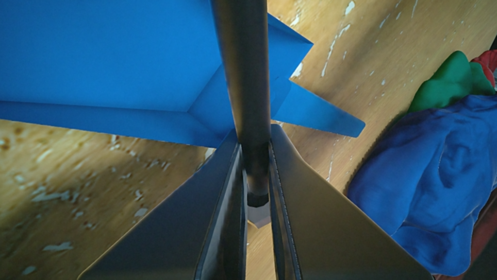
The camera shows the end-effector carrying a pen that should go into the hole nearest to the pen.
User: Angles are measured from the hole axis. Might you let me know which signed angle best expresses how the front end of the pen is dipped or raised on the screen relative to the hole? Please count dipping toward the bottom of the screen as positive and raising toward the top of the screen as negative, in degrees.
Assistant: +8°

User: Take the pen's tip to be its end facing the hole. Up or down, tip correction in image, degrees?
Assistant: Up 8°

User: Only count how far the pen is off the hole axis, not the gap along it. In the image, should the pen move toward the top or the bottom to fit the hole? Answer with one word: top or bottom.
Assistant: bottom

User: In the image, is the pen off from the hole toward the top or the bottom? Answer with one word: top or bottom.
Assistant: top

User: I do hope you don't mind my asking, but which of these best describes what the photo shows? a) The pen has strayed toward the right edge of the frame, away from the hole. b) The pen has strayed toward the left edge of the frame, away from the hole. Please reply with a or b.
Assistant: a

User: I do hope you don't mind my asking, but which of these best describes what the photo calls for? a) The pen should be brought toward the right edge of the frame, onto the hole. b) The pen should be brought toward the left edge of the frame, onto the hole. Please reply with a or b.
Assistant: b

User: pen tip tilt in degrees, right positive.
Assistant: -2

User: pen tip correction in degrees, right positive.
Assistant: 2

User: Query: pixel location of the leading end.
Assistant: (260, 184)

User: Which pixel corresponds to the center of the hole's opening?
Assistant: (256, 190)

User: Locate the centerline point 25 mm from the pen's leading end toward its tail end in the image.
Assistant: (257, 159)

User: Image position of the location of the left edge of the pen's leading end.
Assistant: (247, 185)

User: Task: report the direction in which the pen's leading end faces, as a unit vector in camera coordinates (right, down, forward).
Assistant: [0.08, 0.50, 0.86]

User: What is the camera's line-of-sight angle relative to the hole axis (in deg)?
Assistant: 14

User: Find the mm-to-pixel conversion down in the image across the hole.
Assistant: 2.2

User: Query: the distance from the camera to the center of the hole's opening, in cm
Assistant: 14.2 cm

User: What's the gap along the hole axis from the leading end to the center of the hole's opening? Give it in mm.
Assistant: Can't tell exactly from nearly end-on: roughly 0 to 5 mm. A look from the side would help.

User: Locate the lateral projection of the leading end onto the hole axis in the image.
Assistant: (255, 189)

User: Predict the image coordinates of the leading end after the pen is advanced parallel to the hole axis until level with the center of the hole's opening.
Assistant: (260, 185)
